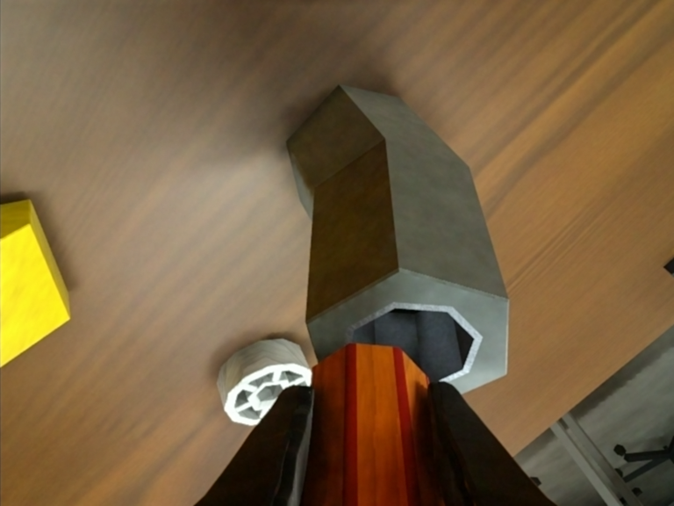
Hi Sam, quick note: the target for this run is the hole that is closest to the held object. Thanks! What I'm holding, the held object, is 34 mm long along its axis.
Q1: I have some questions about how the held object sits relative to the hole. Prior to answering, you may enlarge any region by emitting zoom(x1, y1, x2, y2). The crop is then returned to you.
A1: zoom(180, 106, 580, 506)
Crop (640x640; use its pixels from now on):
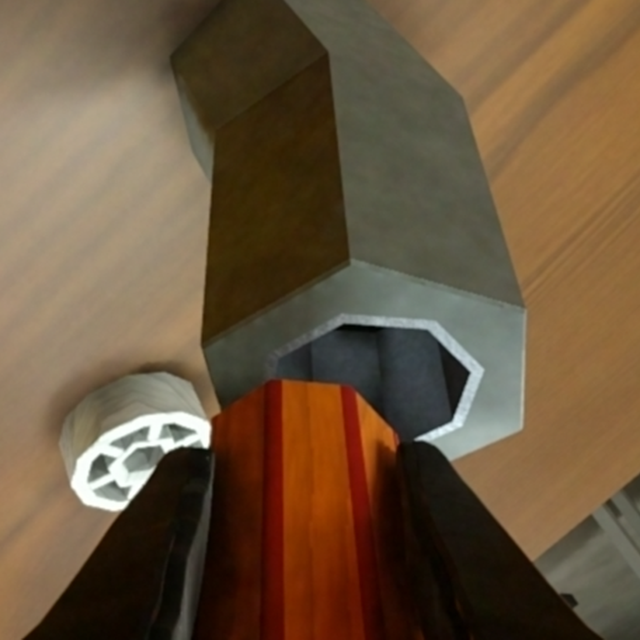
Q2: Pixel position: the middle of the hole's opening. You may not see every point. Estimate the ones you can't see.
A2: [368, 391]
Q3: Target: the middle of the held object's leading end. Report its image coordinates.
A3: [299, 454]
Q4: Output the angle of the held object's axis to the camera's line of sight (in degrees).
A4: 41 degrees
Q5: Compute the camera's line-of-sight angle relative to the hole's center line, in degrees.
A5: 51 degrees
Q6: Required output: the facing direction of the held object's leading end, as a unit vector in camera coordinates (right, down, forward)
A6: [0.02, -0.47, 0.88]
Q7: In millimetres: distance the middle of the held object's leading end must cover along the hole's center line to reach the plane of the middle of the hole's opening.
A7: 7.4 mm
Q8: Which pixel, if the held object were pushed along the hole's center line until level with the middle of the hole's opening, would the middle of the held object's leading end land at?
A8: [297, 403]
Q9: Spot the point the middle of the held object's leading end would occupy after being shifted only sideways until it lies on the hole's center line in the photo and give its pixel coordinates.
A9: [374, 442]
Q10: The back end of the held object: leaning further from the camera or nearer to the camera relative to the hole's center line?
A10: Nearer
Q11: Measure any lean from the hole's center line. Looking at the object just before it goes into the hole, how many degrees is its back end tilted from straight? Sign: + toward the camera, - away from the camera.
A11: +13°
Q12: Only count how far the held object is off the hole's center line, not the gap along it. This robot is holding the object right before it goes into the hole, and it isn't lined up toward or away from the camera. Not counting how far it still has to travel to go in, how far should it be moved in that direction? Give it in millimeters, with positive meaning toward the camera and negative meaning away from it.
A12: +1.5 mm
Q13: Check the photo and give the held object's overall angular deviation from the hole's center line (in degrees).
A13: 13 degrees
